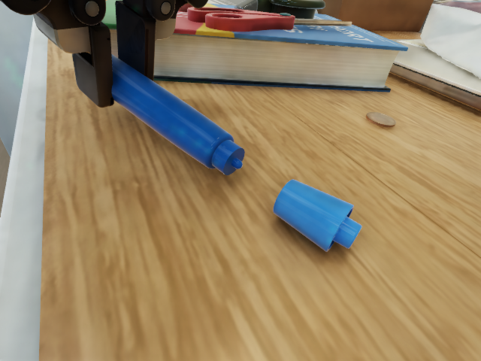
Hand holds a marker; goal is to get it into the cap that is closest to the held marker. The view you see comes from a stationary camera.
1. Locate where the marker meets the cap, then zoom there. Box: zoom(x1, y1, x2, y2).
zoom(170, 70, 370, 270)
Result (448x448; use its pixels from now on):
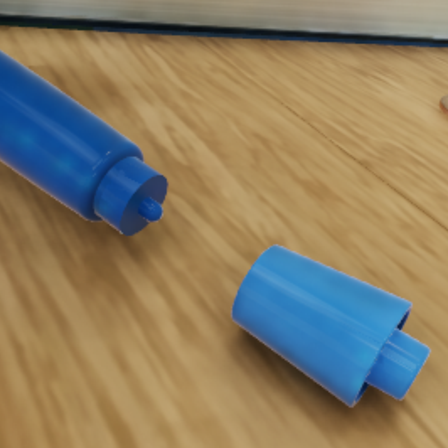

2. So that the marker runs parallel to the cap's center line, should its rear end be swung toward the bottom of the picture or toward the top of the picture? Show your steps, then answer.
Leading end at (160, 217)
30 mm back along its center line: (41, 133)
If it were straight, that would be at (38, 148)
The difference has a component of 14.2 px toward the top of the picture
At about 5.26 px/mm, that's 14.2 / 5.26 = 2.7 mm
Its rear end leans asin(2.7 / 30) = 5° that way, so its leading end points toward the bottom of the picture
Answer: down

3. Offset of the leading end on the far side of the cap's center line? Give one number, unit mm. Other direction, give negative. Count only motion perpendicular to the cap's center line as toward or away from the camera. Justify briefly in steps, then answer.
Leading end at (160, 217), cap at (255, 283)
Gap along the axis ≈ 19.3 mm
Pushed straight in, it lands at (256, 271)
Its miss has a component of 5.5 px nearer to the camera
Scale that way ≈ 1.75 px/mm
Offset = 5.5 / 1.75 = 3.1 mm
Answer: -3.1

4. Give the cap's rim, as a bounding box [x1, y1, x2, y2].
[233, 248, 277, 317]

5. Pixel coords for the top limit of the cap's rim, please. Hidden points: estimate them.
(275, 248)

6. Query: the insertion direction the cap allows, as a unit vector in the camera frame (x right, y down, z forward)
[0.78, 0.46, -0.43]

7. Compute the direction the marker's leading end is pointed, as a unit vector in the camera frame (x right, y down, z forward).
[0.75, 0.55, -0.37]
